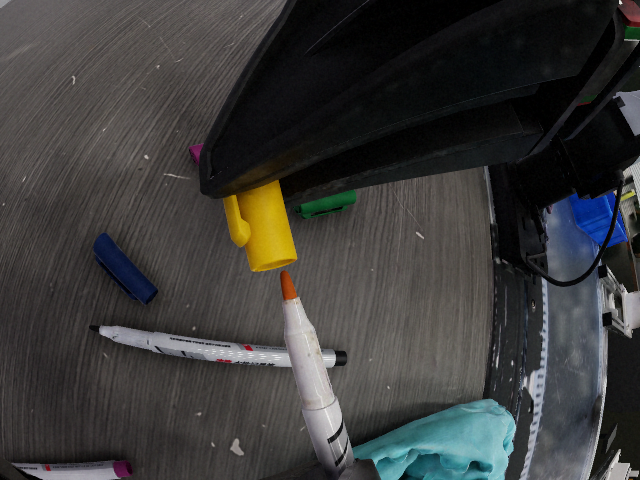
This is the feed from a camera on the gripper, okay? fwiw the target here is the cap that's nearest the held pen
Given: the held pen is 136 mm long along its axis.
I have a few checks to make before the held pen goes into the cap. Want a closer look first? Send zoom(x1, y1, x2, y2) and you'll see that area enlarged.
zoom(190, 250, 340, 400)
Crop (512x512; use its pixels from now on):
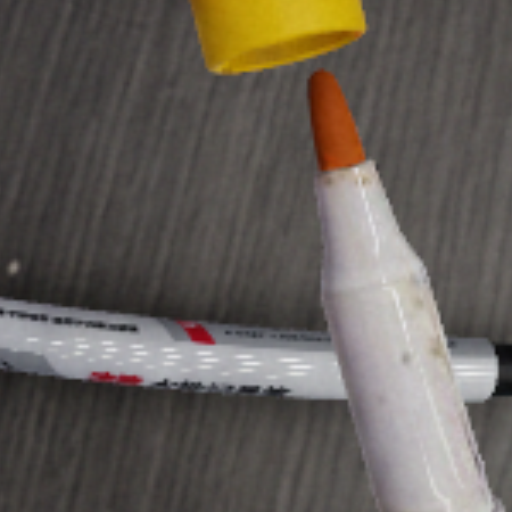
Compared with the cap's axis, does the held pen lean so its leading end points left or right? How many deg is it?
right, 1°
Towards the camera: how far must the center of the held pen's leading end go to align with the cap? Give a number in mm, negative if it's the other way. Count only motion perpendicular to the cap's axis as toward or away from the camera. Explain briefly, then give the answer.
Leading end at (318,70), cap at (287,52)
Gap along the axis ≈ 0.6 mm
Pushed straight in, it lands at (316,62)
Its miss has a component of 16.4 px farther from the camera
Scale that way ≈ 1.95 px/mm
Offset = 16.4 / 1.95 = 8.4 mm
So: 8.4
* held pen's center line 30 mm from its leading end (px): (418,448)
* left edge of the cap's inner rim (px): (220,69)
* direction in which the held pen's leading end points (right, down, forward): [-0.24, -0.96, 0.12]
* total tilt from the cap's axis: 4°
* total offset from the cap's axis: 8.6 mm
